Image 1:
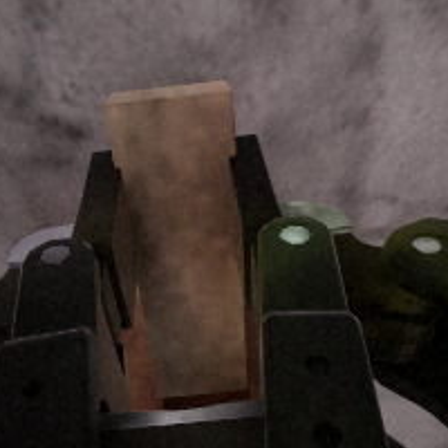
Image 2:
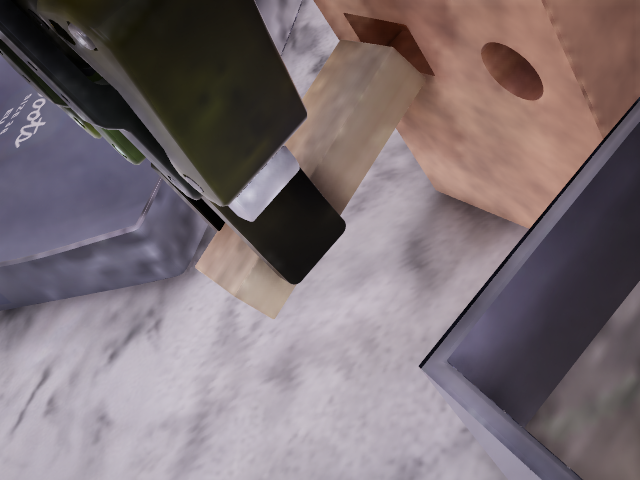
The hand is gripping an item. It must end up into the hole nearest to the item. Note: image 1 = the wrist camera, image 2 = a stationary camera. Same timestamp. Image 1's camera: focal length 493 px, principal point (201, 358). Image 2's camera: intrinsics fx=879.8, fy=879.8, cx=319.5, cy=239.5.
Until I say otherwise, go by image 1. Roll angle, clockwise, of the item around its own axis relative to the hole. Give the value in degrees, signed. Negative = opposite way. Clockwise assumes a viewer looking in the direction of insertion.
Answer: -4
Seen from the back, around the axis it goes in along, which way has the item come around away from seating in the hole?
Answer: Counterclockwise
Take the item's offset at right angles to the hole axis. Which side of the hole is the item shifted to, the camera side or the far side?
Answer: The far side, 2 mm.
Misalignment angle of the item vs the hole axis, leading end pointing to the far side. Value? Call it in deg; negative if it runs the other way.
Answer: -13
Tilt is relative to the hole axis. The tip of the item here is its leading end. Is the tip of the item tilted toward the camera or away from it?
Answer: toward
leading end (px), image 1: (202, 378)
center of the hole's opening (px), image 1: (204, 391)
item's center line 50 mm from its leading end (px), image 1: (182, 213)
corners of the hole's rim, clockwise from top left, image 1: (158, 370), (250, 365), (254, 413), (155, 418)
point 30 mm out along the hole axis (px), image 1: (196, 319)
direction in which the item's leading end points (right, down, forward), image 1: [0.09, 0.80, 0.59]
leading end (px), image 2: (382, 58)
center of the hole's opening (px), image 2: (388, 43)
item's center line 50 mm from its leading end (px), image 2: (284, 213)
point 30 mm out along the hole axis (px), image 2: (314, 120)
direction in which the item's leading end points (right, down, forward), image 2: [0.53, -0.84, 0.06]
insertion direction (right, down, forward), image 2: [0.67, -0.72, 0.18]
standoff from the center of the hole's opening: 4 mm
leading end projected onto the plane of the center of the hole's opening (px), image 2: (391, 48)
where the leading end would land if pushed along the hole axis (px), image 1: (203, 386)
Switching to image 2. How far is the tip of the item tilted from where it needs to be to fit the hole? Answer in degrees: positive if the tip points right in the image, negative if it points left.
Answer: -11°
